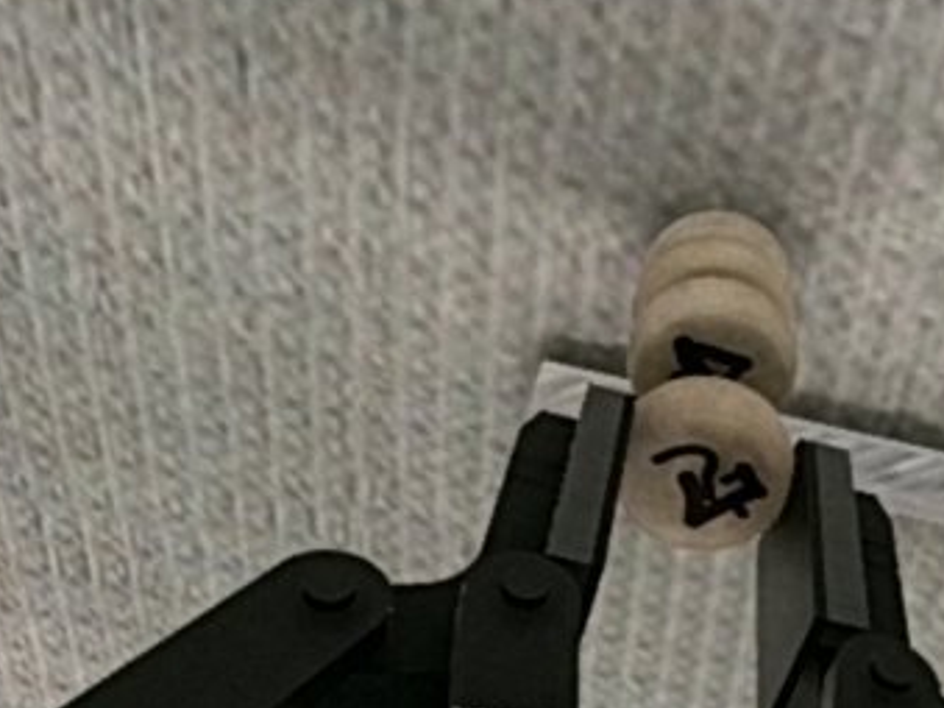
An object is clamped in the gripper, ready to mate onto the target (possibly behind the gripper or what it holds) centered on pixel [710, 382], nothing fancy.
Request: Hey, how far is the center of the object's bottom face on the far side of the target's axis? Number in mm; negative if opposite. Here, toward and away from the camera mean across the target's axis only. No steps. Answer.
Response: 5.6
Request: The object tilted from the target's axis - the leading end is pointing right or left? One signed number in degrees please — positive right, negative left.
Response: 0
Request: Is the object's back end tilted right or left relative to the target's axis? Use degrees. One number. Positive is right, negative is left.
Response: 0
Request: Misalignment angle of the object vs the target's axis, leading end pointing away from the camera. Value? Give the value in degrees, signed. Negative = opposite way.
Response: 1
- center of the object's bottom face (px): [705, 441]
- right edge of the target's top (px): [791, 389]
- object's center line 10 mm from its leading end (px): [701, 484]
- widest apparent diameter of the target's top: 161 px
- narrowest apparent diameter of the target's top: 132 px
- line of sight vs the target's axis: 35°
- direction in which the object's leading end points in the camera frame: [0.01, -0.57, 0.82]
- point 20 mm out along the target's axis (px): [704, 469]
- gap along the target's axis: 6.6 mm
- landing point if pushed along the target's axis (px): [707, 414]
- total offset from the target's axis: 5.6 mm
